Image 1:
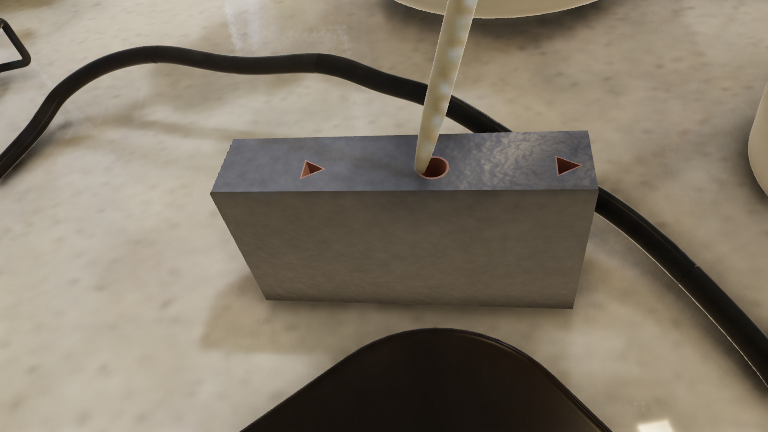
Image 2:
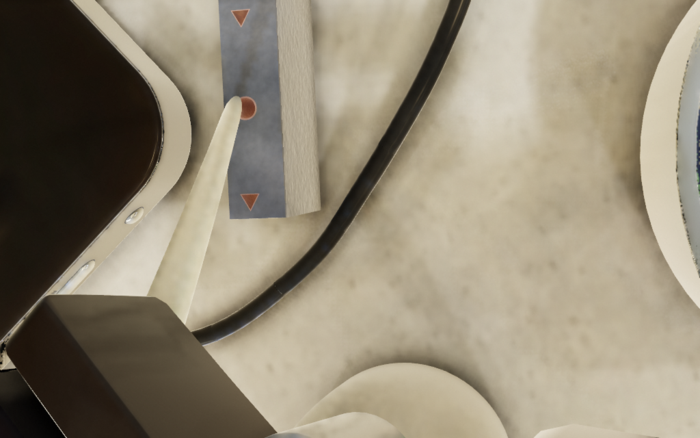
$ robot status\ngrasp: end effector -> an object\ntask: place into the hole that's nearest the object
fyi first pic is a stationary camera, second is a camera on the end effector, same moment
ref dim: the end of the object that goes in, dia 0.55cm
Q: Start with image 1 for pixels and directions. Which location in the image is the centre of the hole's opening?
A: (432, 167)
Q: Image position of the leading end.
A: (419, 172)
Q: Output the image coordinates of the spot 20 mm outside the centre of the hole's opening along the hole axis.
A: (426, 99)
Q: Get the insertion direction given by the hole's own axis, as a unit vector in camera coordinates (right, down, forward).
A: [0.13, 0.65, 0.75]
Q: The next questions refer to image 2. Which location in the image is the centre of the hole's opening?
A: (245, 108)
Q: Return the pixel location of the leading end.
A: (236, 99)
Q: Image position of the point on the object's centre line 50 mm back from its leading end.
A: (225, 133)
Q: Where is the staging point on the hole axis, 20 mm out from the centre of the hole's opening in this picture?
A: (224, 103)
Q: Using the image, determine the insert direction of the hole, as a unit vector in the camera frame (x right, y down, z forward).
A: [0.20, -0.06, 0.98]
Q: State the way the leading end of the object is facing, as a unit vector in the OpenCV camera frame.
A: [-0.07, -0.32, 0.94]
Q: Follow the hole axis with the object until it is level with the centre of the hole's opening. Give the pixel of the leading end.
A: (237, 99)
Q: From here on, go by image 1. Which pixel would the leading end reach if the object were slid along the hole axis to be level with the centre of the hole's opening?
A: (419, 175)
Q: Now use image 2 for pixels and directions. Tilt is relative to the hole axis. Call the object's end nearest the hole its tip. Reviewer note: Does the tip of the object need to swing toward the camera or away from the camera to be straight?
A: The tip needs to swing 18° toward the camera.
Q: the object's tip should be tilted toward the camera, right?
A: yes
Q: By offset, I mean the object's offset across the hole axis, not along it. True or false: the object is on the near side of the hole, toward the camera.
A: False
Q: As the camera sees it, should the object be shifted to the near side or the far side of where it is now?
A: the near side
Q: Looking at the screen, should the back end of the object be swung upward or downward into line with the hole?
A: upward
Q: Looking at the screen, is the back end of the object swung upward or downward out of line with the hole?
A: downward
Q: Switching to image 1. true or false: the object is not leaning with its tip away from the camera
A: true
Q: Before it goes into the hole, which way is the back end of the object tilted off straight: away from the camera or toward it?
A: The back end is tilted 12° away from the camera.
